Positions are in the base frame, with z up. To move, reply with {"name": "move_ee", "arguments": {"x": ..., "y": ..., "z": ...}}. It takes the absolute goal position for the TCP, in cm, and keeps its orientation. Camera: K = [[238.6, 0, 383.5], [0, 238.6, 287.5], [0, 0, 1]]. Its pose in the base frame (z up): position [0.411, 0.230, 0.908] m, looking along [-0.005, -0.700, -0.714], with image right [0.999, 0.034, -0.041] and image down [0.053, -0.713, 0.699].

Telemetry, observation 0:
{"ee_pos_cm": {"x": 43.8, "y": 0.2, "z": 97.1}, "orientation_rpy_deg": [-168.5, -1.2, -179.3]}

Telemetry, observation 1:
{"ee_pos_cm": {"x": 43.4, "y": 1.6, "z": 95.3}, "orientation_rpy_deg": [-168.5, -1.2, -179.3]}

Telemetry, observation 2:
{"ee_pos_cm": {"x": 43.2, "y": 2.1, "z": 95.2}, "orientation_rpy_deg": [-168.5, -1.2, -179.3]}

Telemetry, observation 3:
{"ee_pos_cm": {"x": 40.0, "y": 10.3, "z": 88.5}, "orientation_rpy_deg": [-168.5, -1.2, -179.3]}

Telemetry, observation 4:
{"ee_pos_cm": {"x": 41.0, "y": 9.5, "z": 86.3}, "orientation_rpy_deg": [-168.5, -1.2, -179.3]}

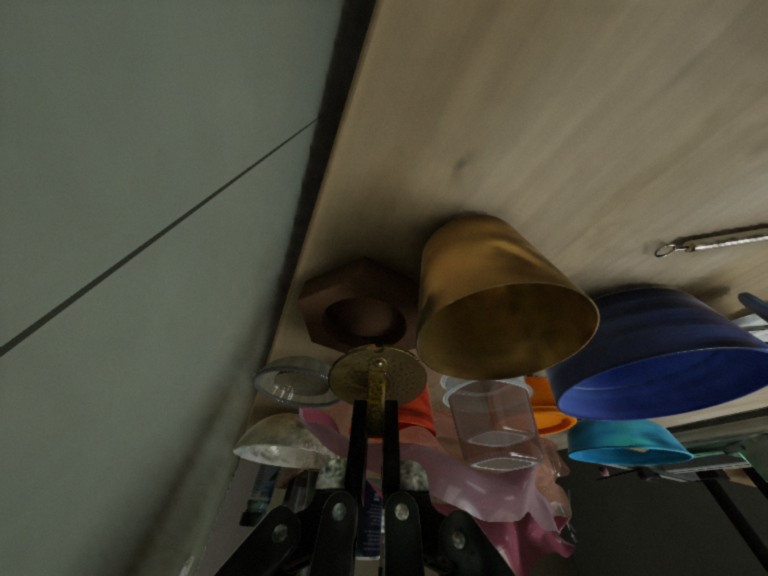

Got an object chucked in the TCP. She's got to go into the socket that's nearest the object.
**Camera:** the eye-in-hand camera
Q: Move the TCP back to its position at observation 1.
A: {"name": "move_ee", "arguments": {"x": 43.4, "y": 1.6, "z": 95.3}}

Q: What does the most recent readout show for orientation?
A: [-168.5, -1.2, -179.3]

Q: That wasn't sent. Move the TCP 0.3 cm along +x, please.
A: {"name": "move_ee", "arguments": {"x": 41.3, "y": 9.5, "z": 86.3}}

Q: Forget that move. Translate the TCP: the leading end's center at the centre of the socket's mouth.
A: {"name": "move_ee", "arguments": {"x": 39.8, "y": 9.8, "z": 82.9}}
